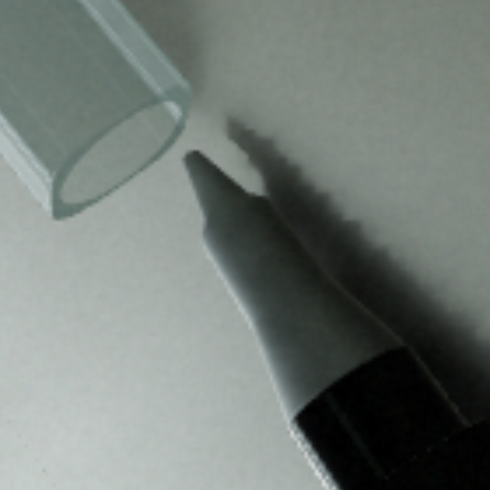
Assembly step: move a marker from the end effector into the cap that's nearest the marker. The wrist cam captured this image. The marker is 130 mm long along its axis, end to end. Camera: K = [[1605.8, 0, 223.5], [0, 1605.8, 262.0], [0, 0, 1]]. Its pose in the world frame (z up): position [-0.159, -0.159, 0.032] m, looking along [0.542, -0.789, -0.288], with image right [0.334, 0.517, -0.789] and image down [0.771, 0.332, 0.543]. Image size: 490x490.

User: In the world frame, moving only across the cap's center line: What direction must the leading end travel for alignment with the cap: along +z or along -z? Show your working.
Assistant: Move right ≈ -3.2 mm, along [-0.24, 0.20, -0.95]
Move to the far side ≈ -2.0 mm, along [0.71, -0.63, -0.31]
z: -3.2 × -0.95 + -2.0 × -0.31 = 3.7 mm
Final answer: +z
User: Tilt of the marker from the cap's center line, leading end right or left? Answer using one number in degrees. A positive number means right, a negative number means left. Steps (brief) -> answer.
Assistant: Leading end at (187, 151)
20 mm back along its center line: (373, 424)
If it were straight, that would be at (398, 407)
The difference has a component of 29.5 px left
At about 17.41 px/mm, that's 29.5 / 17.41 = 1.7 mm
Its rear end leans asin(1.7 / 20) = 5° that way, so its leading end points right
Final answer: 5
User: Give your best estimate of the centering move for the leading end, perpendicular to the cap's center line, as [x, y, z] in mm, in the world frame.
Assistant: [-0.7, 0.7, 3.6]
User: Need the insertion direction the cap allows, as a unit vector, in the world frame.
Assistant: [-0.66, -0.75, 0.01]
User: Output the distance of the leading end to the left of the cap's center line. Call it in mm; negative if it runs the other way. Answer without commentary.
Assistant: -3.2
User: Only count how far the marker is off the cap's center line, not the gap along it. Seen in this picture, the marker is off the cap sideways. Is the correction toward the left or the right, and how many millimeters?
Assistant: Toward the left, 3.2 mm
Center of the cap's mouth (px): (121, 153)
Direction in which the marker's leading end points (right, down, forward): [-0.54, -0.80, 0.27]
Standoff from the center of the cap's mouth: 1.9 mm
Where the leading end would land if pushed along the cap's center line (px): (168, 128)
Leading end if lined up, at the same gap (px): (139, 176)
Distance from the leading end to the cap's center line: 3.8 mm
